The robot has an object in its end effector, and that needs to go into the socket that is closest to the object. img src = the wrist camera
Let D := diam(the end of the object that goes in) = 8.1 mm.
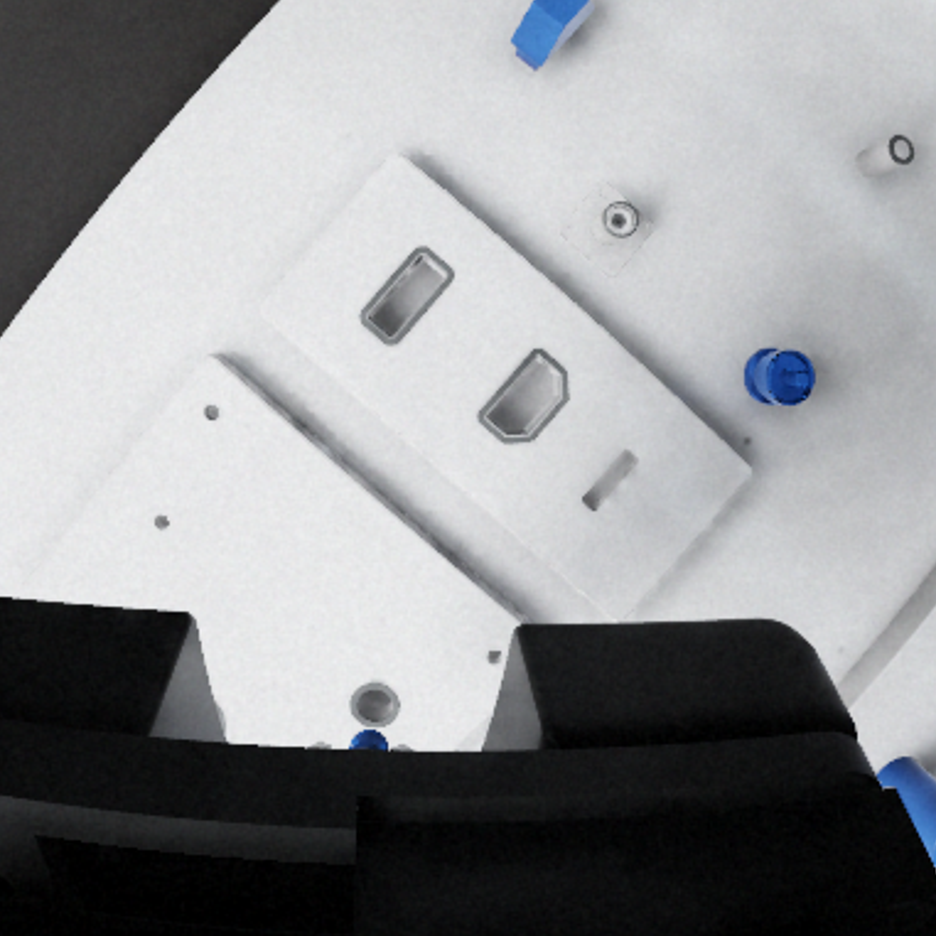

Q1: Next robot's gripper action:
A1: Tilt the object's rear end 8 deg further from the camera, pivoting on its leading end. Move the object 5 mm further from the camera. Then guide it straight in.
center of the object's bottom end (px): (369, 746)
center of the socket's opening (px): (374, 705)
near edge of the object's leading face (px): (372, 728)
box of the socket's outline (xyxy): [357, 689, 392, 721]
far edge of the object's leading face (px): (366, 764)
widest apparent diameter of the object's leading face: 39 px
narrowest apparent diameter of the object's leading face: 36 px
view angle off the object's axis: 18 deg
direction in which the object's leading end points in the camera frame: [0.06, 0.09, 0.99]
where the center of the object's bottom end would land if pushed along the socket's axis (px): (379, 687)
